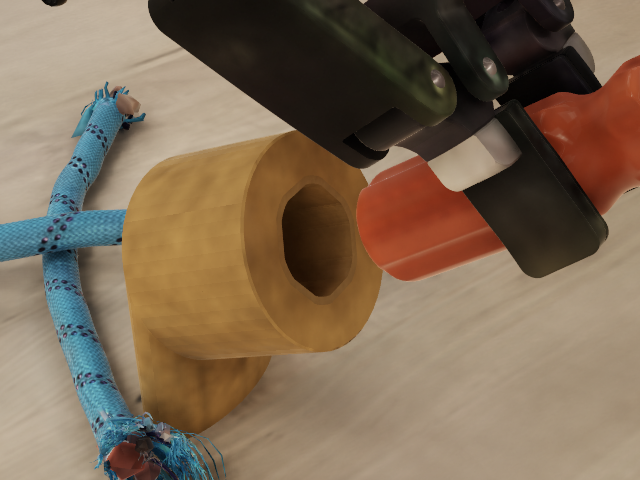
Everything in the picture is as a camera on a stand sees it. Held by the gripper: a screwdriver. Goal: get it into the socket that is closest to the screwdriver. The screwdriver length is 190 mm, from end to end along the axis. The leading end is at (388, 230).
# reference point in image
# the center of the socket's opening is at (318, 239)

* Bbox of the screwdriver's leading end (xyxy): [352, 182, 422, 280]
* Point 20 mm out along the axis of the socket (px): (377, 231)
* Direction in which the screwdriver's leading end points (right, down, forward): [-0.69, 0.29, 0.67]
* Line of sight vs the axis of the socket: 51°
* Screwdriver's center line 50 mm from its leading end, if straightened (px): (560, 207)
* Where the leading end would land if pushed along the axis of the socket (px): (318, 240)
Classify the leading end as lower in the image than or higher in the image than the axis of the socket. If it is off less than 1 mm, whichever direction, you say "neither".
neither
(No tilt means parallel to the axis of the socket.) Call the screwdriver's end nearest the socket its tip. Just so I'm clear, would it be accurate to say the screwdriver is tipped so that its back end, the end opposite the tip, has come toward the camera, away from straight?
Yes
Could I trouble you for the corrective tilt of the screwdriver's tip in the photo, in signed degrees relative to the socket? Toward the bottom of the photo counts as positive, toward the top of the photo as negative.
-11°
